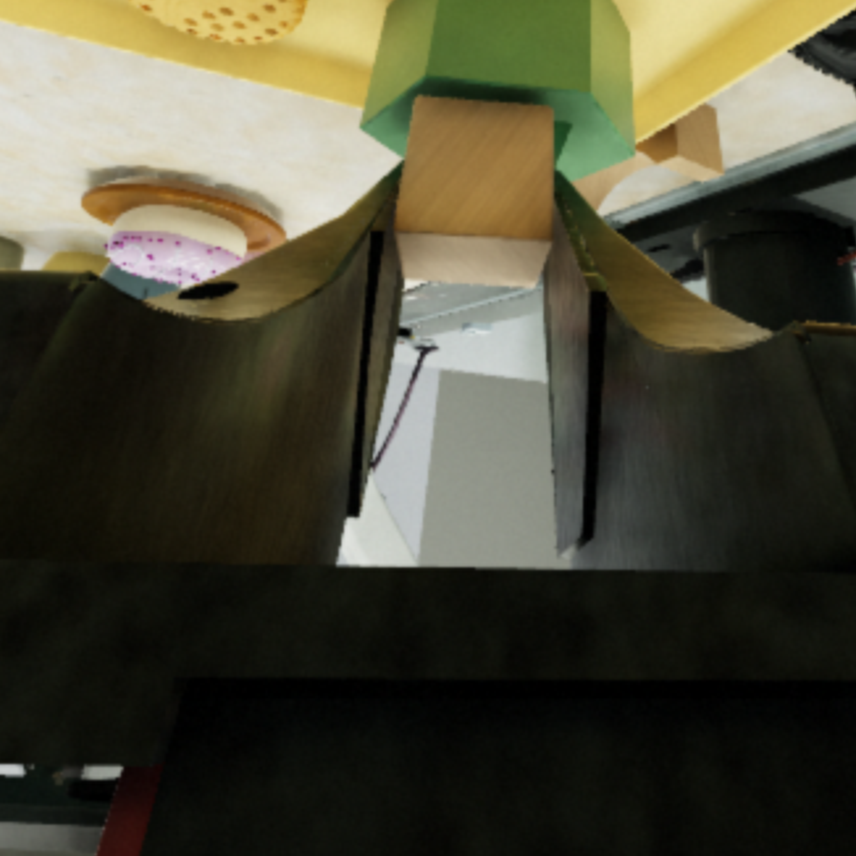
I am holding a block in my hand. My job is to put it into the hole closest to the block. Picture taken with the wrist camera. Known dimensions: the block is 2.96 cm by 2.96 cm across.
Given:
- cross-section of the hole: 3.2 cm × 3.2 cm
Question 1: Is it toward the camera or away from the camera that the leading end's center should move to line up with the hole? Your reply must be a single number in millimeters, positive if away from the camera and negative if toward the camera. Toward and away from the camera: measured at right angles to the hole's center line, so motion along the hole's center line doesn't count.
+11.3

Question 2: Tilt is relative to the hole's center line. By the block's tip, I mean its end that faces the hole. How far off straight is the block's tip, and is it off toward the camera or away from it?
5°, away from the camera

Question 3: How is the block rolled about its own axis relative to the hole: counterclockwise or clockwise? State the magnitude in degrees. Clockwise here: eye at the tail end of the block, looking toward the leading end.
Counterclockwise, 1 degree

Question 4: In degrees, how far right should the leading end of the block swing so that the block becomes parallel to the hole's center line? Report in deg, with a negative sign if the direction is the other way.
+1

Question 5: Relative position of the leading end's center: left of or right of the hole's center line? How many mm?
Left, 4.2 mm

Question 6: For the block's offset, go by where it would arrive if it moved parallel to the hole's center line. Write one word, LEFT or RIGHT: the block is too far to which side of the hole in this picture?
LEFT

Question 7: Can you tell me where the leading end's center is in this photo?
(481, 133)

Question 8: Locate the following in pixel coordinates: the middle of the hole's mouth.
(498, 144)

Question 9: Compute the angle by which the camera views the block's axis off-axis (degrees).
61 degrees

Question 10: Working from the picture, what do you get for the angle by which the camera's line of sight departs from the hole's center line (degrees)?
66 degrees

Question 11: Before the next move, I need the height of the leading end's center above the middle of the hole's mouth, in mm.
2.7 mm

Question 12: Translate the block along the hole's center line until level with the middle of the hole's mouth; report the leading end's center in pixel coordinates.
(482, 122)
